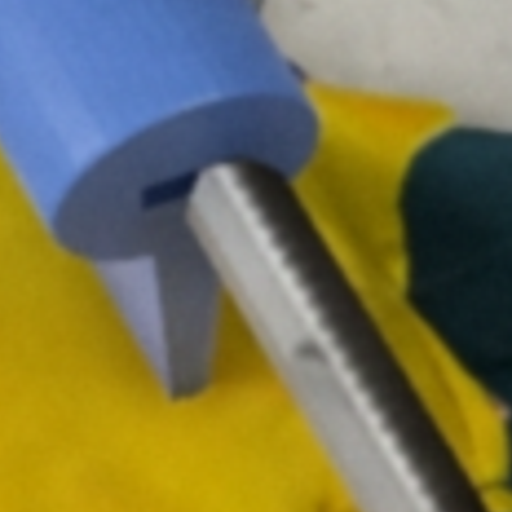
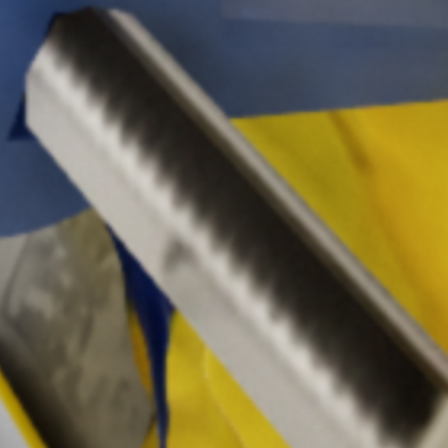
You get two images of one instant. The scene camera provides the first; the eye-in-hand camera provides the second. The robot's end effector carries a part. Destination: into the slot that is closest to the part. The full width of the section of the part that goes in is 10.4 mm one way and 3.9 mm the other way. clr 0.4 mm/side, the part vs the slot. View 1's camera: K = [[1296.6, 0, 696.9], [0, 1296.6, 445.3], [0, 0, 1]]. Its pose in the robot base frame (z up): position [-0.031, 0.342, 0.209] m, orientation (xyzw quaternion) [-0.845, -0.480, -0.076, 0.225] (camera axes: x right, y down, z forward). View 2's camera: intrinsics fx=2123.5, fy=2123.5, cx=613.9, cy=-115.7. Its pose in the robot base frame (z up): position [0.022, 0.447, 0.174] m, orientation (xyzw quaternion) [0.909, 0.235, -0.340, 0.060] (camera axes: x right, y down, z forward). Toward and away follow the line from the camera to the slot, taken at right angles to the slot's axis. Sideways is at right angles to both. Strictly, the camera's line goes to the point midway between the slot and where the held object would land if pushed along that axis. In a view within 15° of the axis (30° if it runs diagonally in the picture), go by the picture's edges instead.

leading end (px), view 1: (223, 174)
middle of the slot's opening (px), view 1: (193, 181)
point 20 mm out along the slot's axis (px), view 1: (288, 340)
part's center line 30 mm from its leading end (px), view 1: (364, 410)
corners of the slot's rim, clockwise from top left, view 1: (141, 189), (243, 152), (242, 174), (143, 211)
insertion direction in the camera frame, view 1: [-0.53, -0.85, 0.09]
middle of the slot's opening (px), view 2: (56, 76)
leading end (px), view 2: (63, 50)
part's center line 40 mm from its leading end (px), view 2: (352, 382)
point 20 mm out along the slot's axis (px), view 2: (199, 225)
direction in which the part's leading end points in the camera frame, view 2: [-0.62, -0.48, 0.62]
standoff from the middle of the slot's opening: 0.8 mm
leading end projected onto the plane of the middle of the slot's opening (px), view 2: (57, 44)
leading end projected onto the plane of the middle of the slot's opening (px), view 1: (219, 168)
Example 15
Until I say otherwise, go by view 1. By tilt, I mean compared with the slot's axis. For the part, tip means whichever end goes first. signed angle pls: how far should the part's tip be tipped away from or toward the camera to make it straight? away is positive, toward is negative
-3°
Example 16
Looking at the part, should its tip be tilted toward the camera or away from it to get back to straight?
toward
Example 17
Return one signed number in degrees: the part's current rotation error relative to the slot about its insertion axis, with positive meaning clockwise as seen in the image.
8
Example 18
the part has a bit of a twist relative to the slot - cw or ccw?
cw
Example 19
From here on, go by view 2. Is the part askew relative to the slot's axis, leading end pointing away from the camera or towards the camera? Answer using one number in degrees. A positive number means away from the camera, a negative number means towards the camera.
2
